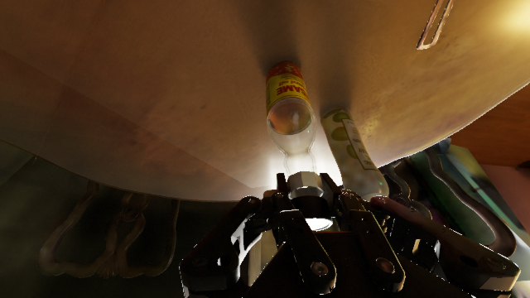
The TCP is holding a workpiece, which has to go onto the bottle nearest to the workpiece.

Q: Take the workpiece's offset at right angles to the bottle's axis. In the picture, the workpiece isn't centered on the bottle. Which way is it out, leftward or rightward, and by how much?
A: Leftward, 1.9 mm
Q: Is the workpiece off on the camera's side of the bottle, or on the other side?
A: the other side
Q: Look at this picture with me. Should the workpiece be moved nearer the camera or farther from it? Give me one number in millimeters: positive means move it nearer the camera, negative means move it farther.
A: +3.7 mm
